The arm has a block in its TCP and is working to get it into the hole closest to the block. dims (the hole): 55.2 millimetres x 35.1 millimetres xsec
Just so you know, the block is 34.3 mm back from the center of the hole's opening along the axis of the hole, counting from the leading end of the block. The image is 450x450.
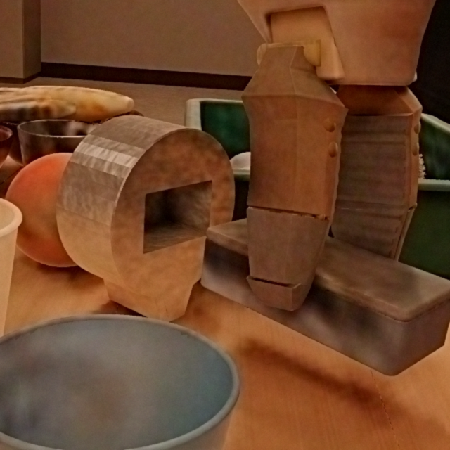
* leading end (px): (232, 246)
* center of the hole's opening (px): (178, 215)
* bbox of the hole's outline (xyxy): [143, 179, 212, 254]
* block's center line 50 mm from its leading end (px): (303, 276)
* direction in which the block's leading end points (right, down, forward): [-0.74, -0.30, 0.61]
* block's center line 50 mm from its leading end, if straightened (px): (304, 272)
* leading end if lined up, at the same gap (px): (223, 230)
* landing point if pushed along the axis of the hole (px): (189, 231)
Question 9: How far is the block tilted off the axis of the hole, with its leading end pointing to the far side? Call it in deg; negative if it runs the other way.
0.0
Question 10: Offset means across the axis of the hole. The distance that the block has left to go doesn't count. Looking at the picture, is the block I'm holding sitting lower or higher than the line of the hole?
lower
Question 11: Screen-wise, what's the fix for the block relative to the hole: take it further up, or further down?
Take it further up on the screen.
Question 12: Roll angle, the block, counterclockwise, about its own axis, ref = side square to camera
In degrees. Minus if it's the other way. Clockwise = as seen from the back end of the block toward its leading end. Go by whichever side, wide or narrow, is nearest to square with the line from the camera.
25.5
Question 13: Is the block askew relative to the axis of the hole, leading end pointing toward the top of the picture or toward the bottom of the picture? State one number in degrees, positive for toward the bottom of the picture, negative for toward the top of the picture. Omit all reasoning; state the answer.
-2.8
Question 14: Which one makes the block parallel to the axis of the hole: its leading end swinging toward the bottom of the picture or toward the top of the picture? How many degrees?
down, 2.8°
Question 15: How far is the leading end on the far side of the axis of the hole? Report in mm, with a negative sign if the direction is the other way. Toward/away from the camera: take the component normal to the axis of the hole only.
13.7
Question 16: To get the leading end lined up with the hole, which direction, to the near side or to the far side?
near side
